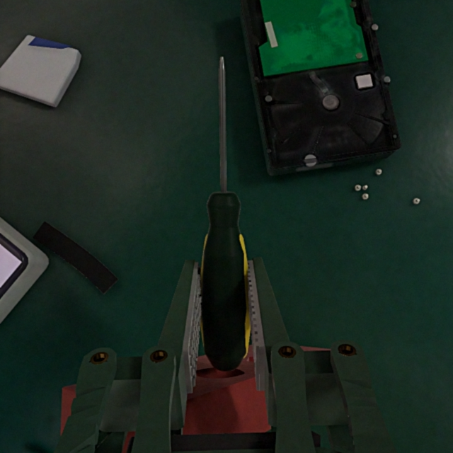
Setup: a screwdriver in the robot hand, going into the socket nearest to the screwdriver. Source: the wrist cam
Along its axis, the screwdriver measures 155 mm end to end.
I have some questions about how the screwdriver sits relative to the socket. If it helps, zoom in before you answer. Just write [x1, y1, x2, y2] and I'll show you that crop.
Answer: [100, 180, 330, 410]
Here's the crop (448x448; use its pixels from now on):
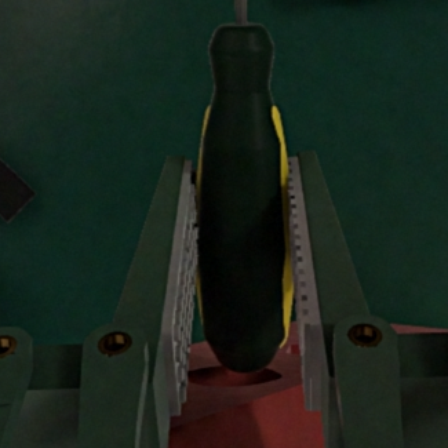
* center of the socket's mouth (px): (230, 375)
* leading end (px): (245, 364)
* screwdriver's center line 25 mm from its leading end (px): (244, 278)
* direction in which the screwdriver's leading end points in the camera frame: [0.01, 0.98, 0.19]
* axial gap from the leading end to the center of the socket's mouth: 2.4 mm
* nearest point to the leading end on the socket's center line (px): (230, 366)
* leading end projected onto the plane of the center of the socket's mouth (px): (245, 373)
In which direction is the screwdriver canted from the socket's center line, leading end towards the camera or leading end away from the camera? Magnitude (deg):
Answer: 18.5° away
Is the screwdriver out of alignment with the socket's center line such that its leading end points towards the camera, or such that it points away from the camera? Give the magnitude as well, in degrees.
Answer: 18.5° away
